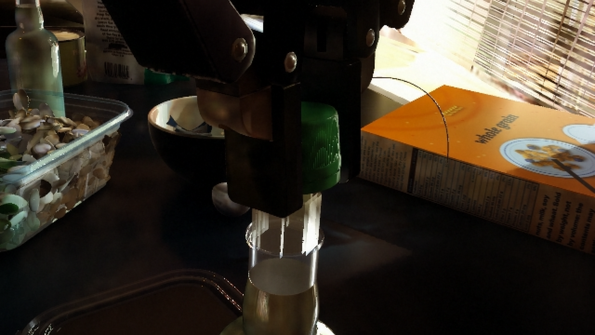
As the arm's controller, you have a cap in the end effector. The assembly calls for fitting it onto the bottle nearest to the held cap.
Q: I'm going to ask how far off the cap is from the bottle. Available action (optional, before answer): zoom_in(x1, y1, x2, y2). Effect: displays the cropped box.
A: zoom_in(240, 100, 400, 260)
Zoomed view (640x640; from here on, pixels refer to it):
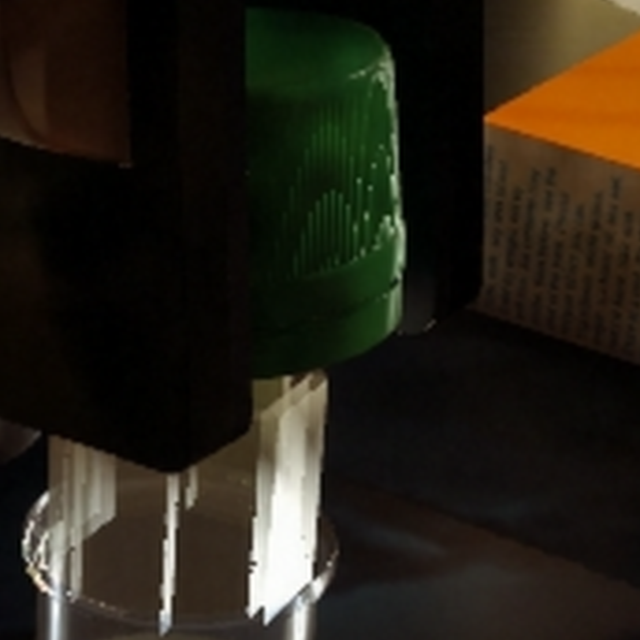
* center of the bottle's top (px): (189,365)
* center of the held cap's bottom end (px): (235,318)
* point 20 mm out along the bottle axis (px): (203,114)
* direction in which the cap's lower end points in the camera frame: [0.07, 0.93, 0.35]
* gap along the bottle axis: 4 mm
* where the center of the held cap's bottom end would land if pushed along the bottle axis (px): (233,361)
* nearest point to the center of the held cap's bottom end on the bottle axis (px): (192,322)

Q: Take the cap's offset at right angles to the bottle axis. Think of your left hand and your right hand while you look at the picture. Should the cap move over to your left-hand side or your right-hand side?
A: It should move over to the left-hand side.

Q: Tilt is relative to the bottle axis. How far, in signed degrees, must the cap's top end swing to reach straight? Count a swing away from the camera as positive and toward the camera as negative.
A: -3°

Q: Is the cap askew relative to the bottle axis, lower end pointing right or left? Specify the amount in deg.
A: right, 7°
